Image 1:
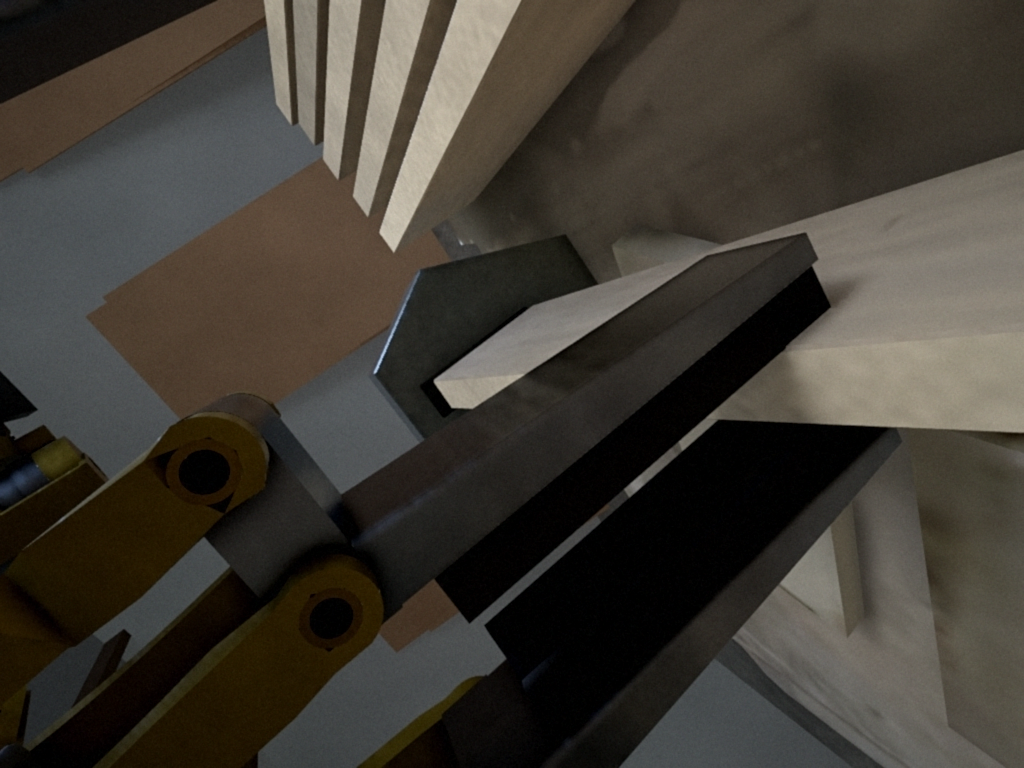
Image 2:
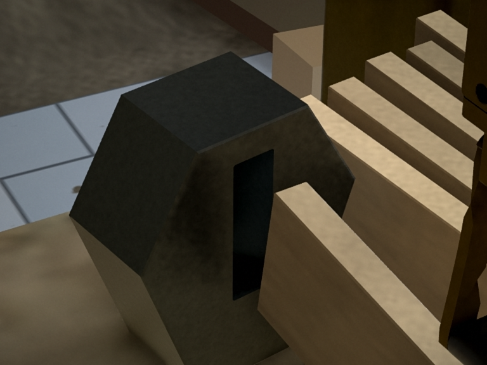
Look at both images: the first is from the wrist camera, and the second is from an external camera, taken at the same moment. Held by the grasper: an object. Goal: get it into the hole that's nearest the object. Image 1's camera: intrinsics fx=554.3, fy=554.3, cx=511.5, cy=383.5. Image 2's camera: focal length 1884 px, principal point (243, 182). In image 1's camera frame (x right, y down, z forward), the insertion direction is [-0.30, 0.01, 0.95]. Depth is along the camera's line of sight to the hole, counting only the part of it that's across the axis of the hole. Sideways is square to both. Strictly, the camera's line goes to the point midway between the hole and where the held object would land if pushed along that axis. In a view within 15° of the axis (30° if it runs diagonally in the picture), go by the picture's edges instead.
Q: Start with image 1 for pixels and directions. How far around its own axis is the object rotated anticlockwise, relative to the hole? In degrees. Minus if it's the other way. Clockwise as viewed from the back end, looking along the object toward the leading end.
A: -1.1
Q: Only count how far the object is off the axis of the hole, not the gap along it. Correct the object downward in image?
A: Yes
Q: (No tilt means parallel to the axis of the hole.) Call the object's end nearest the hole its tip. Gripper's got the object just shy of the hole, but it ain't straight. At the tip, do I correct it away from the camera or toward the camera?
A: Away
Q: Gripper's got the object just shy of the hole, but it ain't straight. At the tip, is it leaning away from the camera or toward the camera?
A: Toward
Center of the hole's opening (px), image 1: (485, 360)
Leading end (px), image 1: (494, 354)
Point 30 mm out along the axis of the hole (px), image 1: (505, 357)
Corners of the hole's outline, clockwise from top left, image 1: (418, 385), (525, 305), (547, 337), (443, 418)
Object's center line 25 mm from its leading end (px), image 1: (521, 350)
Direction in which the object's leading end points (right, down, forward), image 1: [-0.44, 0.02, 0.90]
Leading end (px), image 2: (280, 246)
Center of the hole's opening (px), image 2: (252, 226)
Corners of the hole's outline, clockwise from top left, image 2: (233, 165), (273, 148), (270, 283), (232, 301)
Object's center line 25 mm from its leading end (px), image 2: (320, 290)
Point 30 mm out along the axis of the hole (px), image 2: (305, 267)
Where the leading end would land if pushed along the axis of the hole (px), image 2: (255, 227)
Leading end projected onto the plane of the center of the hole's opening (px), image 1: (485, 356)
